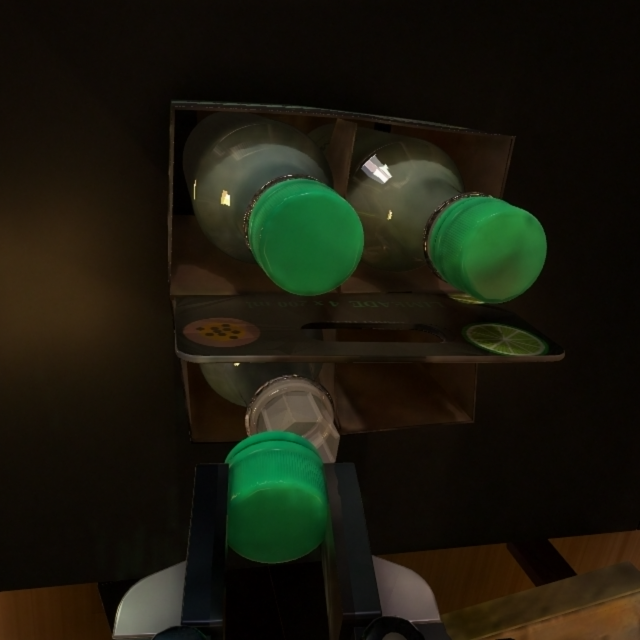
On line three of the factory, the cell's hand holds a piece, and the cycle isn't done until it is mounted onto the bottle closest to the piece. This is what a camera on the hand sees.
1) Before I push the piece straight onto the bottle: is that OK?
Not yet. Swing the piece's tail end 9° to the right and 3° nearer to the camera, pivoting on its leading end. Move the piece 9.0 mm to the right and 3.8 mm further from the camera. Then guide it straight on.
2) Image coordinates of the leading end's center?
(273, 470)
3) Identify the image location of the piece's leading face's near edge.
(258, 432)
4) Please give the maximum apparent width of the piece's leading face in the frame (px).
100
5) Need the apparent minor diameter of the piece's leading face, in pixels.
77
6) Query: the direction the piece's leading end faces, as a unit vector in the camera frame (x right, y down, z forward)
[-0.12, -0.45, 0.88]
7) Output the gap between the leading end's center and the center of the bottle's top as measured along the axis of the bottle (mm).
9.1
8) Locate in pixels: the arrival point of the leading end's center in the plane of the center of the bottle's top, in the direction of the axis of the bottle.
(267, 450)
